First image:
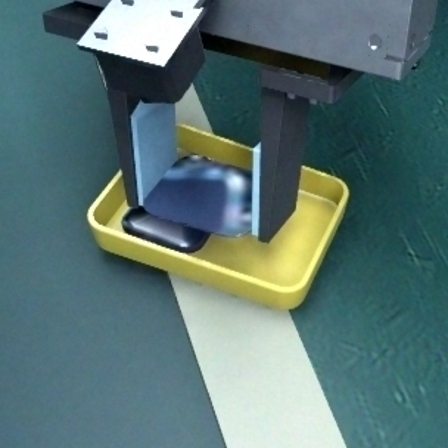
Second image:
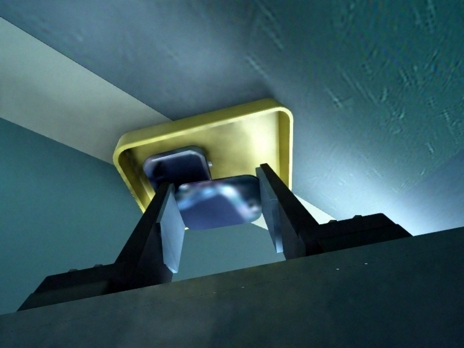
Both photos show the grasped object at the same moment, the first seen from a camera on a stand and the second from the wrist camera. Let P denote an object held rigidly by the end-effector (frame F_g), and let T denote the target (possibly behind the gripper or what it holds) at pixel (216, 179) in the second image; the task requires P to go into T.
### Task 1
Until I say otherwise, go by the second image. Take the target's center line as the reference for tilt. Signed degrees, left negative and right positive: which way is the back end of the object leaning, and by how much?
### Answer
-8°
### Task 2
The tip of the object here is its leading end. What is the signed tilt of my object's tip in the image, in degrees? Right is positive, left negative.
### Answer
8°
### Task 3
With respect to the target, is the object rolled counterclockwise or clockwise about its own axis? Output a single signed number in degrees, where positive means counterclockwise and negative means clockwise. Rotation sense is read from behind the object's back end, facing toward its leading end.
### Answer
-2
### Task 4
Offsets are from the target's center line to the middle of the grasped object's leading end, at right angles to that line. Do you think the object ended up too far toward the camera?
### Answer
No
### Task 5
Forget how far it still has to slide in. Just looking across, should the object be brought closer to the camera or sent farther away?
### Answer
closer
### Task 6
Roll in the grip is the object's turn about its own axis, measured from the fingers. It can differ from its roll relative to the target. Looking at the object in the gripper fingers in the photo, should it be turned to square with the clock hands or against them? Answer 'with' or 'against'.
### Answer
against
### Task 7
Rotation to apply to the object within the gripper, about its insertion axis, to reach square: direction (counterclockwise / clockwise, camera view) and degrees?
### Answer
counterclockwise, 2°
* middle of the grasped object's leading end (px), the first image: [212, 197]
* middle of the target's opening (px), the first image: [226, 201]
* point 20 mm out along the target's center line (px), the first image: [225, 168]
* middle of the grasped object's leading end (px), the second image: [220, 203]
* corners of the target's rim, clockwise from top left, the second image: [112, 152], [289, 107], [288, 197], [159, 235]
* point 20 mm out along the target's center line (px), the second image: [224, 203]
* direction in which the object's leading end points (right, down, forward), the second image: [-0.11, -0.62, 0.77]
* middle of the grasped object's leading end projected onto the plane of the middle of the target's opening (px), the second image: [216, 190]
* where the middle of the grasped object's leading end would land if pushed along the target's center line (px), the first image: [213, 214]
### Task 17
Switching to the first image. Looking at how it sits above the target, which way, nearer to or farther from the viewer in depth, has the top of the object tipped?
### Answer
Away from the viewer
